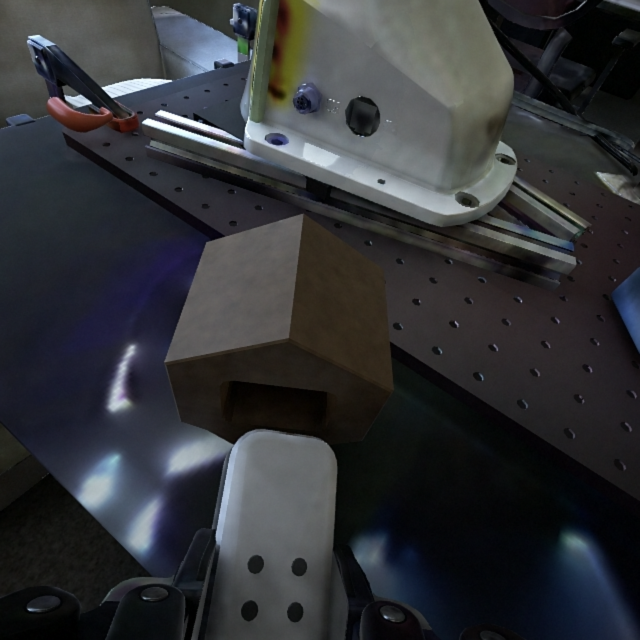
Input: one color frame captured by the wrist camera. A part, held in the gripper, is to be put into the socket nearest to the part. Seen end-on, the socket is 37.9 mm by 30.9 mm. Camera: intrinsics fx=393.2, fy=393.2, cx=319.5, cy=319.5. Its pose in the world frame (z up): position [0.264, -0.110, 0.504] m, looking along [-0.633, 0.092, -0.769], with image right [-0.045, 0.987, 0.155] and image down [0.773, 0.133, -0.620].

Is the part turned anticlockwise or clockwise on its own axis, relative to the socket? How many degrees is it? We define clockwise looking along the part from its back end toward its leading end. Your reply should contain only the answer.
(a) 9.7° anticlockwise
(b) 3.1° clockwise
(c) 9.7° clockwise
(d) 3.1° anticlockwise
c
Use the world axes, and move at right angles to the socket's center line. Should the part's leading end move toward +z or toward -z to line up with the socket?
+z
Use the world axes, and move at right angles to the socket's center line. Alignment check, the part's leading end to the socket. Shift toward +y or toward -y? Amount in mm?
3.1 mm -y
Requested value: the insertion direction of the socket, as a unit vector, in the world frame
[-1.00, 0.00, 0.00]
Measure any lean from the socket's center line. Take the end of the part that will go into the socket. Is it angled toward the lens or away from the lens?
Toward the lens
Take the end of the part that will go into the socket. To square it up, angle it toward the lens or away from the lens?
Away from the lens
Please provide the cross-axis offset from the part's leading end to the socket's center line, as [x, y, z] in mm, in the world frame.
[0.0, -3.1, 6.1]
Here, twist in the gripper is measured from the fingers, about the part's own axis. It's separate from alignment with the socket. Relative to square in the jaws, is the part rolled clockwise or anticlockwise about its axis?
Clockwise
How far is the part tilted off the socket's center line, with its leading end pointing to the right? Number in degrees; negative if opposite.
0.4
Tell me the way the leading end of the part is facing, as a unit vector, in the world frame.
[-0.98, 0.00, 0.20]
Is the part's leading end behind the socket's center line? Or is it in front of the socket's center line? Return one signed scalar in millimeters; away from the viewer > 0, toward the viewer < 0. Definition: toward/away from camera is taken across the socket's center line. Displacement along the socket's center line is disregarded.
6.2
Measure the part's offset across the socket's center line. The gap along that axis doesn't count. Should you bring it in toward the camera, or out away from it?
In toward the camera
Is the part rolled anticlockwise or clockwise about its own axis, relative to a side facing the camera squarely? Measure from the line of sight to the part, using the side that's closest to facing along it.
Clockwise
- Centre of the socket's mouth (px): (276, 408)
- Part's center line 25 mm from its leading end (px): (272, 520)
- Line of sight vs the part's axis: 79.3°
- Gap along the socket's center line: 7.6 mm
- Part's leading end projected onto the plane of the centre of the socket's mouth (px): (284, 417)
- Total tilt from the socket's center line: 11.5°
